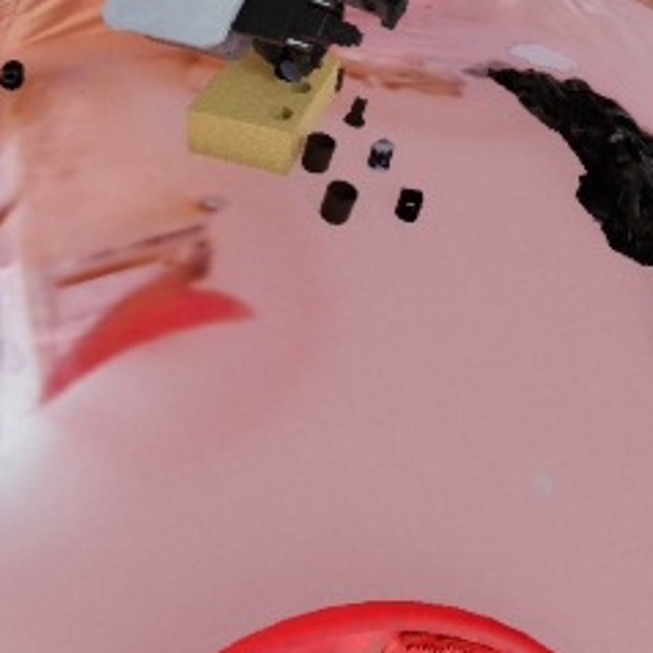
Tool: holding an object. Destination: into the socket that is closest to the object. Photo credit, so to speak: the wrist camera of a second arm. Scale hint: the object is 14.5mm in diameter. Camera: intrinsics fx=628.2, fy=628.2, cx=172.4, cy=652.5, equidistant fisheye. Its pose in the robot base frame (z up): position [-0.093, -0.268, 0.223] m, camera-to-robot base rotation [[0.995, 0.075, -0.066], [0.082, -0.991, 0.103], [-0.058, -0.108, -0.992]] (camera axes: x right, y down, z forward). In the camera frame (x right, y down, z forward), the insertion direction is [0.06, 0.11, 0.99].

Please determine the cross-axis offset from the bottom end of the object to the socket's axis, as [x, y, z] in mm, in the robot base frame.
[5.6, 3.5, 0.0]
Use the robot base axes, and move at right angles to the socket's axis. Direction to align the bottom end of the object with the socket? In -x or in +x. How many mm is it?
+x, 5.6 mm
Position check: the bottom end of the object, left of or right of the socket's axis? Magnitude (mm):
Left, 5.3 mm
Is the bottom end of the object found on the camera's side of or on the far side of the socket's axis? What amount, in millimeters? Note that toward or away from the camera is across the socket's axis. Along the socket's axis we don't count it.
Can't tell exactly from this view: somewhere between 6.0 mm to the camera's side and 7.0 mm to the far side. I'd look again from closer, or from another side.
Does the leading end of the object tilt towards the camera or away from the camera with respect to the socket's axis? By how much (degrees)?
Can't tell exactly from this view: probably between 14° towards and 17° away. A closer look or another angle would help.
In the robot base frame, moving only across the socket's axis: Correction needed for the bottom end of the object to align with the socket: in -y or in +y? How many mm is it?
Hard to tell from this view: probably between 3.0 mm -y and 10.0 mm +y. A closer look or another angle would help.
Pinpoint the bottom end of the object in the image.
(286, 79)
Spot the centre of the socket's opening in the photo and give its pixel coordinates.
(296, 86)
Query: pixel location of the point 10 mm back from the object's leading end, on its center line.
(291, 63)
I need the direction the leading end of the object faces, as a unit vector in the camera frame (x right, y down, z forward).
[-0.11, 0.19, 0.98]
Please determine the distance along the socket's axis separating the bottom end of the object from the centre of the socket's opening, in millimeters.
6.4 mm
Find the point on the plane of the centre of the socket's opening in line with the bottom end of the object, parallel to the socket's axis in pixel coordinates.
(286, 88)
